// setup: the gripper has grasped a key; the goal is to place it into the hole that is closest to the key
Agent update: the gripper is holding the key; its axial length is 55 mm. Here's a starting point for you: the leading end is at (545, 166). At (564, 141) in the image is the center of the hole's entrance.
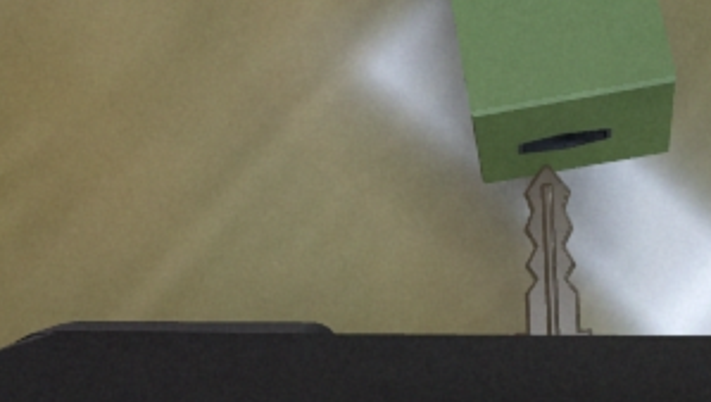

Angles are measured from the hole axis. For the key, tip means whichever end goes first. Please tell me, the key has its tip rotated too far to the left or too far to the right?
Too far to the right.
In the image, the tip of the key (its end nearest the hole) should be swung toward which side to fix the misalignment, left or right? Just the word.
left
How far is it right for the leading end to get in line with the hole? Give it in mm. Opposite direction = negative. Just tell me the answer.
2
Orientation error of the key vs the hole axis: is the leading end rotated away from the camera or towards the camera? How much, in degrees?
7° towards
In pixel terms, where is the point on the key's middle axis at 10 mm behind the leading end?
(550, 256)
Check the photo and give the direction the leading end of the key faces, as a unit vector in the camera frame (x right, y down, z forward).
[-0.03, -0.96, 0.28]
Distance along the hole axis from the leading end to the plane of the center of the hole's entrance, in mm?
3 mm
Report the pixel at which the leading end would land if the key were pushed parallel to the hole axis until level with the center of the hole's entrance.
(541, 145)
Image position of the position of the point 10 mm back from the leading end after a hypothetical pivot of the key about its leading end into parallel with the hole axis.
(562, 251)
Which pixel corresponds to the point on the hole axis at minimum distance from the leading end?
(569, 162)
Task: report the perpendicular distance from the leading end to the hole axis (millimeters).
3
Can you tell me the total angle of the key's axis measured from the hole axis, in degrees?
11
